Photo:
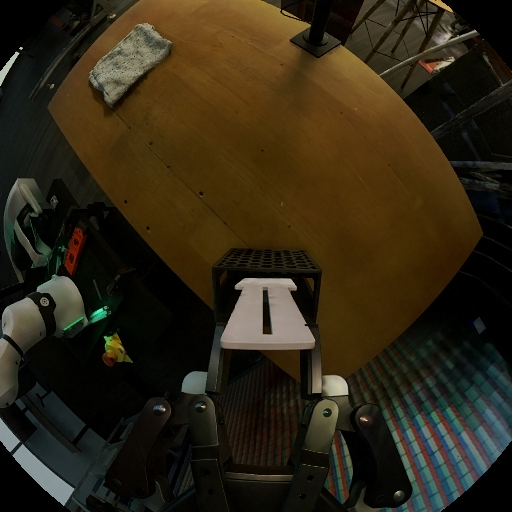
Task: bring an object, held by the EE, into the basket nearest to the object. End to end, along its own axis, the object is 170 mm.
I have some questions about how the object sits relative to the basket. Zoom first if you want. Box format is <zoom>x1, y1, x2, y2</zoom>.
<zoom>160, 200, 420, 460</zoom>
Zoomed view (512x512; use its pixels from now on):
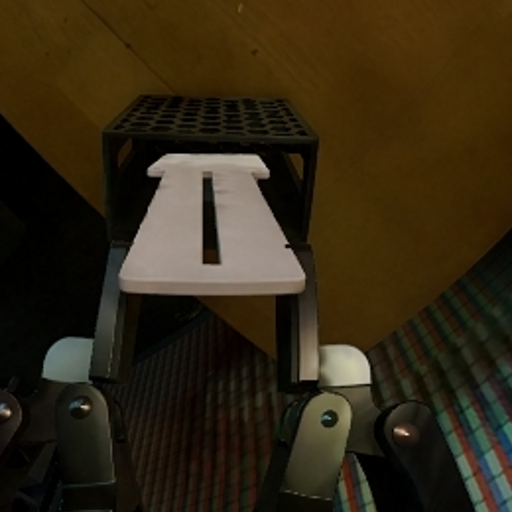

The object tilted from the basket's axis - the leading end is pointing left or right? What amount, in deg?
Left, 2.1°

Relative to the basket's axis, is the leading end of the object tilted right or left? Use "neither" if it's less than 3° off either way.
neither

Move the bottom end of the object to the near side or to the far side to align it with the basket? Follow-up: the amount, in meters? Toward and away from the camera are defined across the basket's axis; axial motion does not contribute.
Far side, 0.0106 m

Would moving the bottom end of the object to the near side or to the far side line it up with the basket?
Far side

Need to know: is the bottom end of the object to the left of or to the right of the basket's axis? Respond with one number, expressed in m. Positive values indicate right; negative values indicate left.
0.0016

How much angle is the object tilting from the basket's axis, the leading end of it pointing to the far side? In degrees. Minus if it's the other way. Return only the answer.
9.8
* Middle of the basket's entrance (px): [208, 190]
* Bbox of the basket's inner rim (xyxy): [108, 137, 311, 237]
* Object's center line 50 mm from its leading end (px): [214, 197]
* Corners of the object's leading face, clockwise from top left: [166, 153], [257, 154], [256, 200], [166, 199]
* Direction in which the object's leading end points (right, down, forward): [0.03, -0.04, 1.00]
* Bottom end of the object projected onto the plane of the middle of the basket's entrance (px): [212, 174]
